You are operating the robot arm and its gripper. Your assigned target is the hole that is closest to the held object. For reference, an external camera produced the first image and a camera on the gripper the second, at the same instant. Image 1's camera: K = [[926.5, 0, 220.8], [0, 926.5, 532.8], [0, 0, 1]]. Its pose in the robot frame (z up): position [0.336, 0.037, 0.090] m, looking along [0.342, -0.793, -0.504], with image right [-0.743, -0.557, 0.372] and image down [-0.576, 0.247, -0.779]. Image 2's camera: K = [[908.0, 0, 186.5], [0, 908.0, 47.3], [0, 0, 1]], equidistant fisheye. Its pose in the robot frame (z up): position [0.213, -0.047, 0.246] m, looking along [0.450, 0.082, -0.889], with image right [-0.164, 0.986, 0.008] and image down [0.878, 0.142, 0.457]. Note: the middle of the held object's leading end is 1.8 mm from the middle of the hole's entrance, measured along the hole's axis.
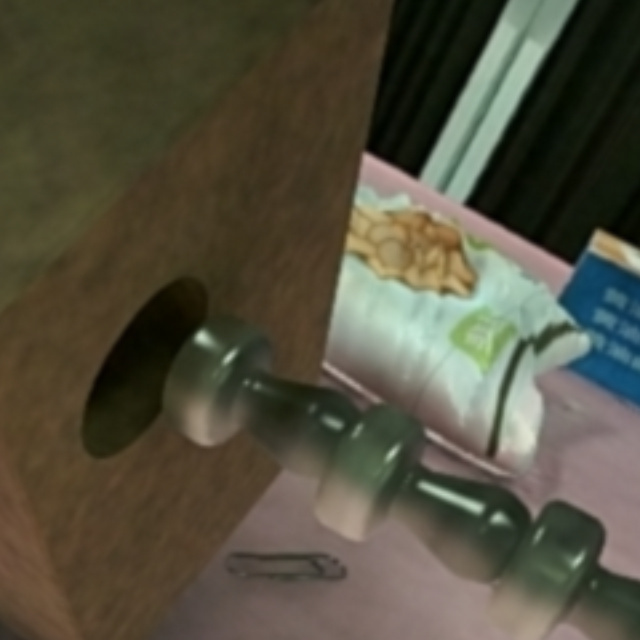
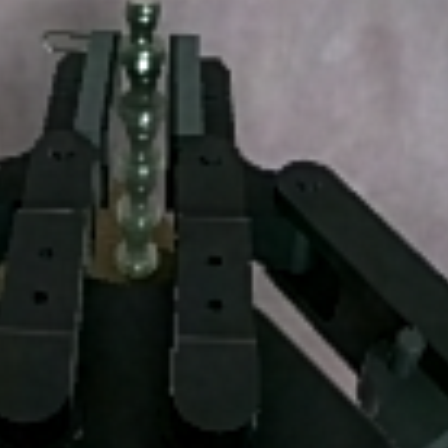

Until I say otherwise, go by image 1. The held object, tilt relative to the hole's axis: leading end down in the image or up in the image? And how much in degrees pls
down, 3°
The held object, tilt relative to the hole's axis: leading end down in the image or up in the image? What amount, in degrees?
down, 3°
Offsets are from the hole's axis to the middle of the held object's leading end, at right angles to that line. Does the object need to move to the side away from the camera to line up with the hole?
No
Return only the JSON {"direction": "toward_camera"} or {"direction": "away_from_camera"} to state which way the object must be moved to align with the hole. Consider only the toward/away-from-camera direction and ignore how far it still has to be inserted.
{"direction": "toward_camera"}
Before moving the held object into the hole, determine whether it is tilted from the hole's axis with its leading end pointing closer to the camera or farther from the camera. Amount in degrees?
farther, 2°
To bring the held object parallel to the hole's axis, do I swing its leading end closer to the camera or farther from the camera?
closer
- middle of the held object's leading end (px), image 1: [194, 367]
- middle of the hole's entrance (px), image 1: [147, 370]
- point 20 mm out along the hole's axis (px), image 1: [341, 492]
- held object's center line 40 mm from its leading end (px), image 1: [608, 592]
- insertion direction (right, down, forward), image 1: [-0.81, -0.54, 0.24]
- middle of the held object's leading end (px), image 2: [136, 263]
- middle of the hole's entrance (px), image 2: [156, 268]
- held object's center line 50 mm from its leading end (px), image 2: [139, 113]
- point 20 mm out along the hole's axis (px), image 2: [157, 210]
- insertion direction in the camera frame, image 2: [-0.03, 0.89, 0.46]
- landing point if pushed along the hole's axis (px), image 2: [136, 268]
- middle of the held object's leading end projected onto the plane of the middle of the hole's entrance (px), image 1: [179, 358]
